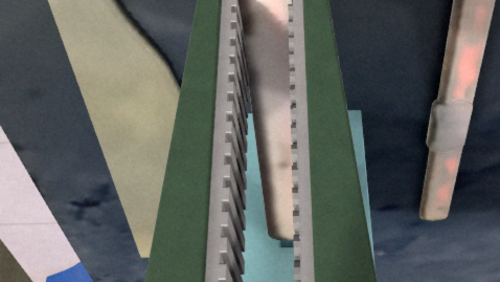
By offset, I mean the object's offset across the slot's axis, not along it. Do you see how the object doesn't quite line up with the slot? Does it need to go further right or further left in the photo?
It needs to go further right.
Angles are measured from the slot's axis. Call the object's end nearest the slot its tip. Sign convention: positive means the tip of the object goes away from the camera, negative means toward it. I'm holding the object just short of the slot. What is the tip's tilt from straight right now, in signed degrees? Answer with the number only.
-11
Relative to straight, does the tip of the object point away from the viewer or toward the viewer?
toward
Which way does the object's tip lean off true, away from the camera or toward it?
Toward
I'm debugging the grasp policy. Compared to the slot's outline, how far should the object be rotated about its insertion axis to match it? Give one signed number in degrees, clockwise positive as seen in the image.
3°
